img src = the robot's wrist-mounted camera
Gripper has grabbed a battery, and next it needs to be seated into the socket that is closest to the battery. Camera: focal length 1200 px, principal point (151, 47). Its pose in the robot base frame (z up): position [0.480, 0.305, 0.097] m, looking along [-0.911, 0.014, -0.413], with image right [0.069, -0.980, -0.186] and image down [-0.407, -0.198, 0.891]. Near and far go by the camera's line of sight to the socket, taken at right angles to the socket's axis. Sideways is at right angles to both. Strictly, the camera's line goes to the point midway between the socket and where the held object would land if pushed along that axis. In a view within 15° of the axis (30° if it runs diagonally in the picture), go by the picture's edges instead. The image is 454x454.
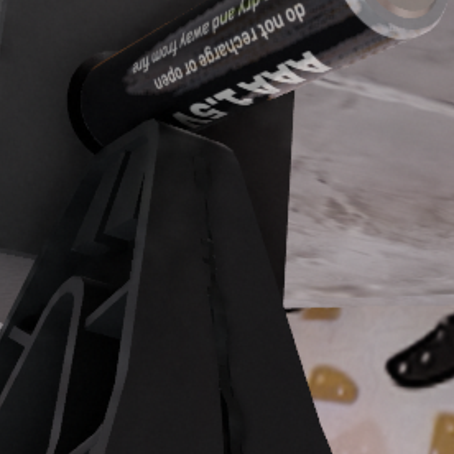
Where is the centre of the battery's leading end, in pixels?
(117, 111)

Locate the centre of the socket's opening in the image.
(119, 107)

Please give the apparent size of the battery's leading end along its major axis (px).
95 px

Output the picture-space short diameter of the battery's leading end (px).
80 px

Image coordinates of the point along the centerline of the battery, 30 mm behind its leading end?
(286, 24)

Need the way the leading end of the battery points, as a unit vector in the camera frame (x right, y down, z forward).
[-0.50, 0.29, 0.82]

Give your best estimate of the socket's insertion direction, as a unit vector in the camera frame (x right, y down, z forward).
[-0.51, 0.27, 0.82]

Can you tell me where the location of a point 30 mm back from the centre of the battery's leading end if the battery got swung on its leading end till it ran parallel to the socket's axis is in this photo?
(290, 29)

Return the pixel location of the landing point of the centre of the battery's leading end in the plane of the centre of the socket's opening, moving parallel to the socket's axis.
(108, 115)

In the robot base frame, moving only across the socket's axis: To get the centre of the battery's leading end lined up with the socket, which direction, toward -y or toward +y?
-y

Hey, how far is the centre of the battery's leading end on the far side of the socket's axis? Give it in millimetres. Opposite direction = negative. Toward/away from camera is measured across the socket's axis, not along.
-1.6

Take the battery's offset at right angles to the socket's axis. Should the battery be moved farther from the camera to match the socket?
Yes

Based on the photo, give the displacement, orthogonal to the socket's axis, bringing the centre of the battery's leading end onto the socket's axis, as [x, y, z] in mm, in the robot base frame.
[-0.5, -0.9, -1.3]

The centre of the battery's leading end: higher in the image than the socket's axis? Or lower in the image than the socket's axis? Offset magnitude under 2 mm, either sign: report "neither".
neither

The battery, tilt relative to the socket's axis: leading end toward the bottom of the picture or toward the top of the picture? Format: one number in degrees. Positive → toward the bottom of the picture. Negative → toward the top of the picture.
1
